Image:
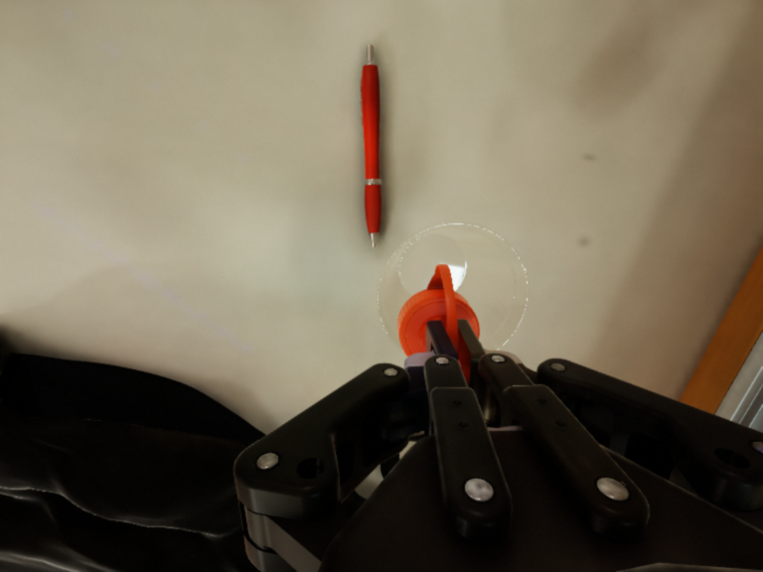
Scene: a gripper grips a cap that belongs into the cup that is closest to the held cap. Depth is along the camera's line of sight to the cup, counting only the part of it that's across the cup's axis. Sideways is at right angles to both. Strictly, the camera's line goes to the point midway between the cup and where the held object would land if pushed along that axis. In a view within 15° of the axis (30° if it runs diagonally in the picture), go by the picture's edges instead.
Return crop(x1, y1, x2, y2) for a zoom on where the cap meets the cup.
crop(260, 50, 650, 440)
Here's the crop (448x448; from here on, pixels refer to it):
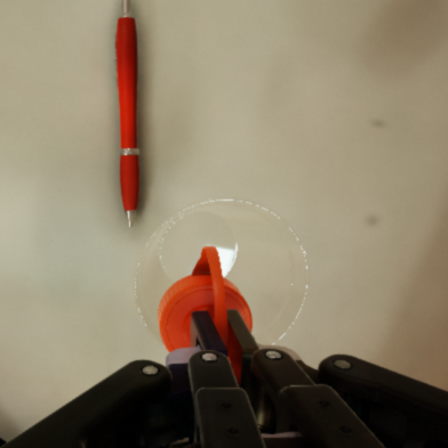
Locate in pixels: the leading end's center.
(201, 313)
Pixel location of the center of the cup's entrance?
(221, 286)
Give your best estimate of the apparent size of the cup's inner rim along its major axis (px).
172 px
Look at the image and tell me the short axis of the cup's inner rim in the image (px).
158 px
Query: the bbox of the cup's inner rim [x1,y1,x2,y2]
[136, 201, 306, 362]
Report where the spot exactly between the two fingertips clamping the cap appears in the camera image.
(212, 331)
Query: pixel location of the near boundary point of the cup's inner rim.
(182, 212)
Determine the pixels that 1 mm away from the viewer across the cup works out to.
1.8
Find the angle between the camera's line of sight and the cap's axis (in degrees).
24°
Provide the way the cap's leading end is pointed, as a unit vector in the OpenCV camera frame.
[-0.01, -0.29, 0.96]
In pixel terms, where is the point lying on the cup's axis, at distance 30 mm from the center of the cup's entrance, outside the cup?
(234, 307)
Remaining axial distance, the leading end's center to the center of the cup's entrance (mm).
25.0 mm
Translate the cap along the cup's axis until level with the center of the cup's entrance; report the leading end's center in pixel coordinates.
(194, 295)
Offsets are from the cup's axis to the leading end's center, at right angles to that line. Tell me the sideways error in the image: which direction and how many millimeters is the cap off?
Left, 14.6 mm
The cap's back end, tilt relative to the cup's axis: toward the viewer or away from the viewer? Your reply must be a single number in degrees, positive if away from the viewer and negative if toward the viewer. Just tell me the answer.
0
